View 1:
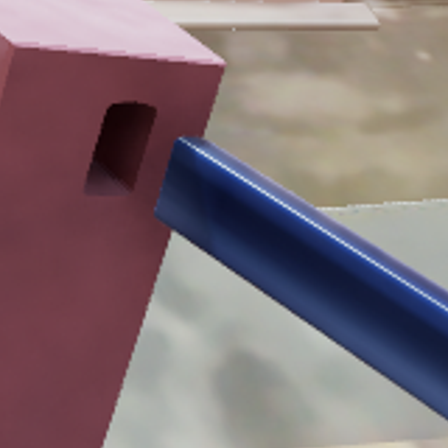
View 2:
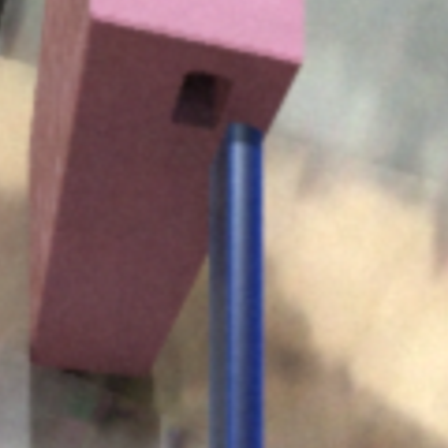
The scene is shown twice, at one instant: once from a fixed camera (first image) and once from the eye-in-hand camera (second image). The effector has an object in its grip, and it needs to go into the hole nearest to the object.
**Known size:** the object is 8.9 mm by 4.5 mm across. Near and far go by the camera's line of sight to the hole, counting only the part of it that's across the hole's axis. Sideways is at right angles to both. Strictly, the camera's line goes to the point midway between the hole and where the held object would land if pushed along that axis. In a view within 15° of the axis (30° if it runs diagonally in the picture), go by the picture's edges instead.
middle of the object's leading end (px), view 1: x=181, y=177
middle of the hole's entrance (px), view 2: x=201, y=101
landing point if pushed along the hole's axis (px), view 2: x=236, y=111
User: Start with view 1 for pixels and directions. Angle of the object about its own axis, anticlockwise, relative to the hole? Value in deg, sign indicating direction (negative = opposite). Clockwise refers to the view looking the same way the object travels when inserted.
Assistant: -3
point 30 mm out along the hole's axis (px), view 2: x=201, y=351
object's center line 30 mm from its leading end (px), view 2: x=235, y=383
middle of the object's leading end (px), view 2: x=236, y=148
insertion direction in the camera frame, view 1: [-0.69, -0.53, 0.50]
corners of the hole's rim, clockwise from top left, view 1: x=109, y=100, x=159, y=103, x=131, y=196, x=81, y=195
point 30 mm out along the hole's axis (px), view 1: x=306, y=305
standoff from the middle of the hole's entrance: 4.5 mm
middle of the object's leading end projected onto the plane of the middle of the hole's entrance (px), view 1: x=156, y=156
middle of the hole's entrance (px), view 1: x=120, y=149
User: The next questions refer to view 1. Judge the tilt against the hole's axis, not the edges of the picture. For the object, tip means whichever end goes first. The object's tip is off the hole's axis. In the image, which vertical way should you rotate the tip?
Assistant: Up
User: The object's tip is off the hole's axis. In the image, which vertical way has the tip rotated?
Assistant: Down
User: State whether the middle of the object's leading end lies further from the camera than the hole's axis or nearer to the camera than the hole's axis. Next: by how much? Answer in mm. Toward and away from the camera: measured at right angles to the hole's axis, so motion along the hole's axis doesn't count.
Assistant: further, 4.2 mm
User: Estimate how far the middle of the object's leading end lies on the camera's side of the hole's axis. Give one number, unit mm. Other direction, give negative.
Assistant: -4.2
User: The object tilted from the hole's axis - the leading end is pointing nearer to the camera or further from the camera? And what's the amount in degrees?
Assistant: further, 4°
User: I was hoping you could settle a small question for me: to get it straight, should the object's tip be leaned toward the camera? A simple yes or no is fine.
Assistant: Yes
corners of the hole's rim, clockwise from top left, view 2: x=187, y=68, x=236, y=78, x=214, y=131, x=169, y=122
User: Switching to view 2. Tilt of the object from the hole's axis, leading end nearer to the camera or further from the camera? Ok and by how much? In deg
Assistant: further, 6°
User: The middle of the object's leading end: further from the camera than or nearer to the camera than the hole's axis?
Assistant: further
